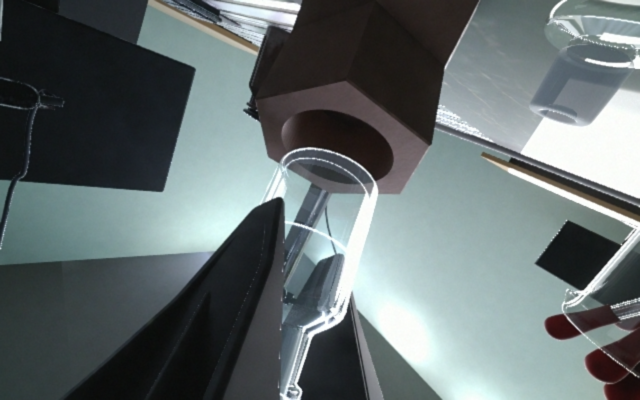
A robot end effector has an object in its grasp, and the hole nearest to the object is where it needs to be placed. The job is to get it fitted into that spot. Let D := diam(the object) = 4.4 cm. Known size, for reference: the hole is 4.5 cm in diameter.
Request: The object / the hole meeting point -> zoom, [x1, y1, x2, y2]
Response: [170, 60, 470, 360]
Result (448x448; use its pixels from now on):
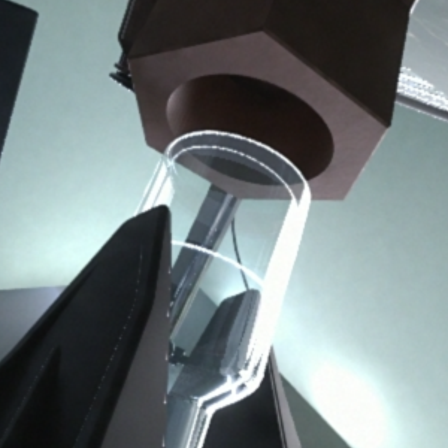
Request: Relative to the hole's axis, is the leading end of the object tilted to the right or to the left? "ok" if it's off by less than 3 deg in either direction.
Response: ok
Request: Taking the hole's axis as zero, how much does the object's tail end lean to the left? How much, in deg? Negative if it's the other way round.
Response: 1
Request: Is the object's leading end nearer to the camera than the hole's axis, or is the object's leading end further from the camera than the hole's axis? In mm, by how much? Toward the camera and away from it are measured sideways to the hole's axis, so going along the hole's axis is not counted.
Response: Further, 14.9 mm
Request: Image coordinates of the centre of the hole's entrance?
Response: [247, 138]
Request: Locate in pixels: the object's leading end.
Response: [237, 176]
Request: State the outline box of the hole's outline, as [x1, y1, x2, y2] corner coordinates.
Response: [166, 74, 334, 185]
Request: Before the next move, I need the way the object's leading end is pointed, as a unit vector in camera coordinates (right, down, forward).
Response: [0.31, -0.85, 0.42]
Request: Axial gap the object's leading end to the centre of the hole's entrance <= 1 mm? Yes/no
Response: No
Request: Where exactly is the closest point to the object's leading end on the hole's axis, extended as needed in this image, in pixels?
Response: [244, 147]
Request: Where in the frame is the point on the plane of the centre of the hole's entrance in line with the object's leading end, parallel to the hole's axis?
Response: [240, 167]
